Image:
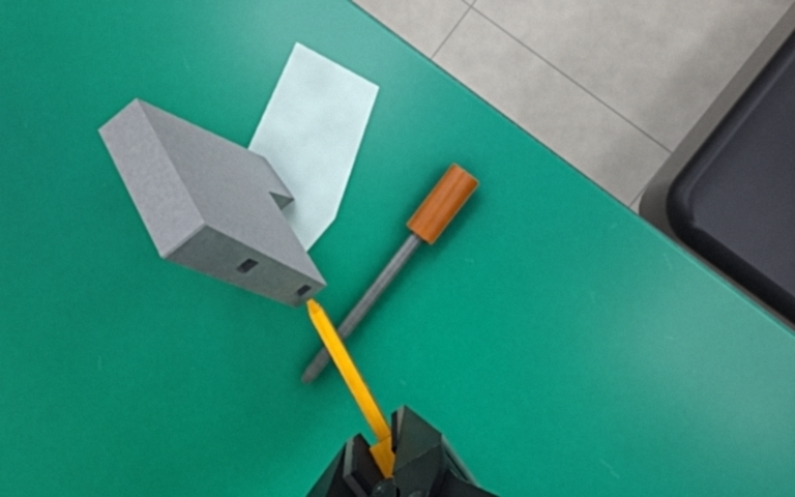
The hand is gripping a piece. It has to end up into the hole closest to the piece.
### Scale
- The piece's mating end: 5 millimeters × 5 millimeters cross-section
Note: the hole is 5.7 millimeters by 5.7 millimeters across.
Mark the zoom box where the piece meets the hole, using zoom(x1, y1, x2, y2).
zoom(260, 250, 370, 360)
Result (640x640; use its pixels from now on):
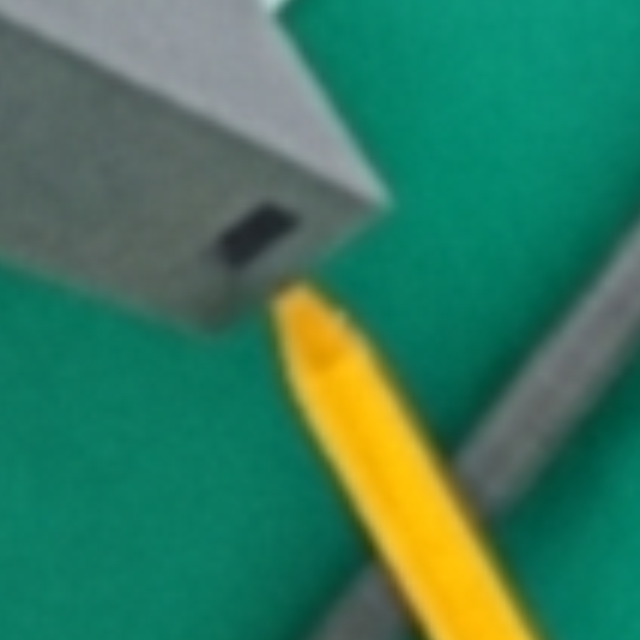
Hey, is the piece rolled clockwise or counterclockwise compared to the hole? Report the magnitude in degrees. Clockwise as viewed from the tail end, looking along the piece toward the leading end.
Can't tell exactly from this view: somewhere between 23 deg clockwise and 12 deg counterclockwise. I'd look again from closer, or from another side.
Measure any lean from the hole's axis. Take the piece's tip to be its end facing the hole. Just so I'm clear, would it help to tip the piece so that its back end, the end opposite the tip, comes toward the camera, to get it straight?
Yes
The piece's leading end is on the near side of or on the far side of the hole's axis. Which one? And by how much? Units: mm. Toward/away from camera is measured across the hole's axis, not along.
0 mm
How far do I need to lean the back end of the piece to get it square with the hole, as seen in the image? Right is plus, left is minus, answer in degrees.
2°
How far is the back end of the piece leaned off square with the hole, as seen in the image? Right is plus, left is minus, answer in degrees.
-2°
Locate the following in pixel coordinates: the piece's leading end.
(292, 294)
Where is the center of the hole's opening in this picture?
(249, 238)
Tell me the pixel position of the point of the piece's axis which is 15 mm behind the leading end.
(409, 501)
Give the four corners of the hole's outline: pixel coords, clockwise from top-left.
(191, 257), (265, 200), (306, 220), (234, 274)
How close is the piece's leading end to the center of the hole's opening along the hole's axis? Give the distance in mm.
5 mm
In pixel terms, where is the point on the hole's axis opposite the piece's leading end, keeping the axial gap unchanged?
(286, 298)
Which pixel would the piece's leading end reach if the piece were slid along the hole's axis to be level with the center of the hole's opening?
(256, 233)
